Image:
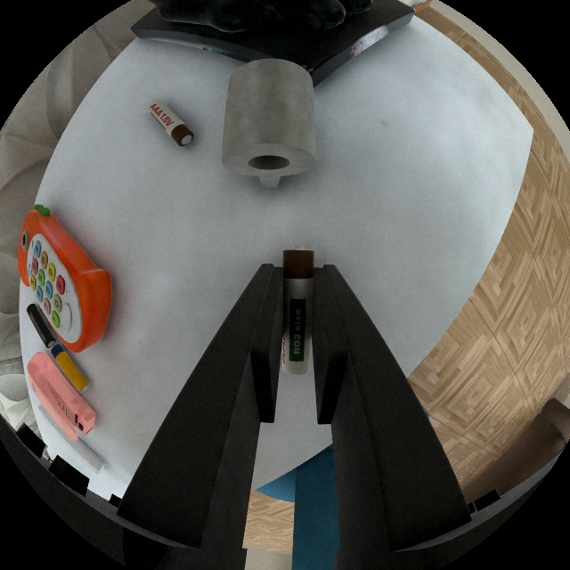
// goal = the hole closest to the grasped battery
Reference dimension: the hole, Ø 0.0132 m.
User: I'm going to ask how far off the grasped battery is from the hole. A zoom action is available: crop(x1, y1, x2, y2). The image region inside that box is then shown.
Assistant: crop(130, 90, 450, 410)
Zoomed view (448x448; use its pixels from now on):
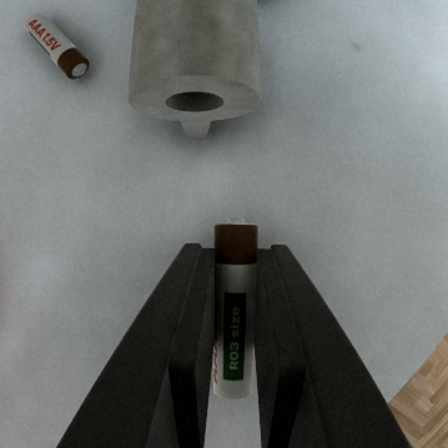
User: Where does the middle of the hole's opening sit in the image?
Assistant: [194, 102]
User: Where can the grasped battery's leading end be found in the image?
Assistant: [236, 218]
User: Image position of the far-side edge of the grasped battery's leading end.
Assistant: [234, 217]
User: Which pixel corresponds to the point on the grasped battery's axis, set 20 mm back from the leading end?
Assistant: [234, 303]
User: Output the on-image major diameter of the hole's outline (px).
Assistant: 59
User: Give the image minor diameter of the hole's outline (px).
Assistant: 20
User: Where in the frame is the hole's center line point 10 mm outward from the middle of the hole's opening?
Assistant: [194, 143]
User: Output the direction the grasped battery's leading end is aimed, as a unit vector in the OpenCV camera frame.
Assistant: [0.01, -0.98, -0.19]
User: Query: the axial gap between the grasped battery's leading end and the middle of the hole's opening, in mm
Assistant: 26.8
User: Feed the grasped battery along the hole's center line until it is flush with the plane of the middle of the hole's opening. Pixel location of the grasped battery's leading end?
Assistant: [235, 105]
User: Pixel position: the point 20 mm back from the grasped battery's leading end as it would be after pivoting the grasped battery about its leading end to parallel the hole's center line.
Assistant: [235, 303]
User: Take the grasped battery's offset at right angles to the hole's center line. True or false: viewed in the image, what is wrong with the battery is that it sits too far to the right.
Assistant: True
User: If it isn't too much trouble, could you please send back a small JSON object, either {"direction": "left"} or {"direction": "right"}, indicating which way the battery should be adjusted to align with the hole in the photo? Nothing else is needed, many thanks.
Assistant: {"direction": "left"}
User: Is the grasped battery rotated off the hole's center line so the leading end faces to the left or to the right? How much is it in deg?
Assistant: 1 deg right
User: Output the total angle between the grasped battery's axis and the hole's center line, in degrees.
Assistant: 1
